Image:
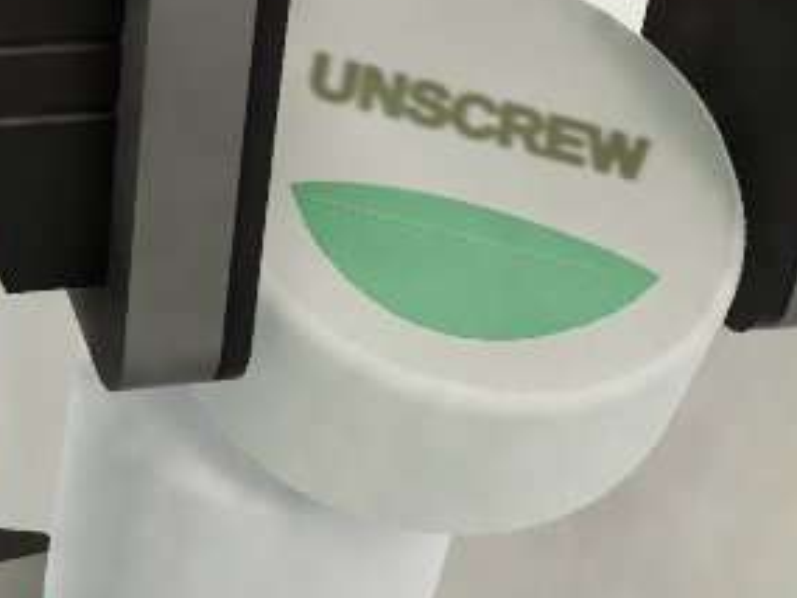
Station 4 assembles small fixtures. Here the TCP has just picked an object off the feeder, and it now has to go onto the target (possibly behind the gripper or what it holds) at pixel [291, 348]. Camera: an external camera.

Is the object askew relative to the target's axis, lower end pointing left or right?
left
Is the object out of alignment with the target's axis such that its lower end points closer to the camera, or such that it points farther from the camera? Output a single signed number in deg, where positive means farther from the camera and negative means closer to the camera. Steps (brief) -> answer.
If it were straight, the object would be seen about 45° from end-on
It's seen about 36° from end-on
Its back end leans 45 - 36 = 9° closer to the camera, so its lower end points farther from the camera
Answer: +9
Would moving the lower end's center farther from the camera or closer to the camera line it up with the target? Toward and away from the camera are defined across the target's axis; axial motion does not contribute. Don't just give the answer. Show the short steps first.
Lower end at [428, 303], target at [291, 348]
Gap along the axis ≈ 5.0 mm
Pushed straight on, it lands at [414, 359]
Its miss has a component of 16.2 px farther from the camera
Scale that way ≈ 12.07 px/mm
Offset = 16.2 / 12.07 = 1.3 mm
Answer: closer
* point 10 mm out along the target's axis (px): [316, 231]
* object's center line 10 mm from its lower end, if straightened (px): [459, 184]
